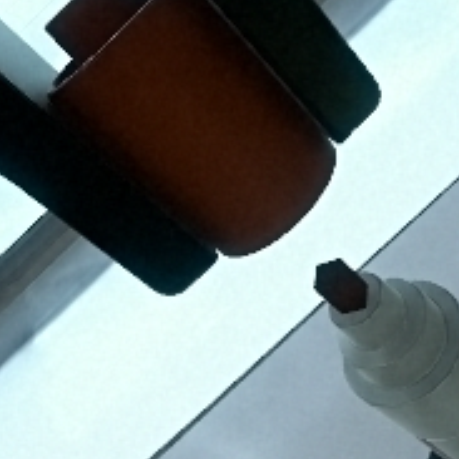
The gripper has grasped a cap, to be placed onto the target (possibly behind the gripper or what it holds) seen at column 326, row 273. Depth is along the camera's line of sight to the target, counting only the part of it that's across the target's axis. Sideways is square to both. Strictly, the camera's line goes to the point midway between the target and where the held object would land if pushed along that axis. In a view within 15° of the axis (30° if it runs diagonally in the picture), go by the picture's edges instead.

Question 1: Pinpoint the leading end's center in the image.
(275, 197)
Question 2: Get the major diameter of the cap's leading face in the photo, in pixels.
158
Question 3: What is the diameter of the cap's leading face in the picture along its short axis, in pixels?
65
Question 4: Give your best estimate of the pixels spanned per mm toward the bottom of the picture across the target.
8.8
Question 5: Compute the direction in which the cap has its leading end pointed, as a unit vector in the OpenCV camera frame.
[0.63, 0.65, 0.42]
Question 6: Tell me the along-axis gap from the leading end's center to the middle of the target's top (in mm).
7.1
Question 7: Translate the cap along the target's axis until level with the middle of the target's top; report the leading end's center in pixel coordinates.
(310, 230)
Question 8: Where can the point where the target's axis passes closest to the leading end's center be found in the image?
(290, 240)
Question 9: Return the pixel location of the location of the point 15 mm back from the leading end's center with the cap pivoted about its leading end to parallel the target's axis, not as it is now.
(189, 114)
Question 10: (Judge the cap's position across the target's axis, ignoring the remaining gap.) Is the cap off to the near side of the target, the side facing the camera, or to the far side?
far
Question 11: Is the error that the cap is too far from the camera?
Yes
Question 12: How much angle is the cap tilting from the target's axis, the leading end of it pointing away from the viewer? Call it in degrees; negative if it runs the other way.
-11
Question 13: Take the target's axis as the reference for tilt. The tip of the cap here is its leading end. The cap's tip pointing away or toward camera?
toward
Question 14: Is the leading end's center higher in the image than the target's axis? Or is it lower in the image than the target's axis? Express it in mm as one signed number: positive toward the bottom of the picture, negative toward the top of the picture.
-2.4
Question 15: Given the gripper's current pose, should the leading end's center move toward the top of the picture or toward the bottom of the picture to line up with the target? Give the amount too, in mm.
2.4 mm down
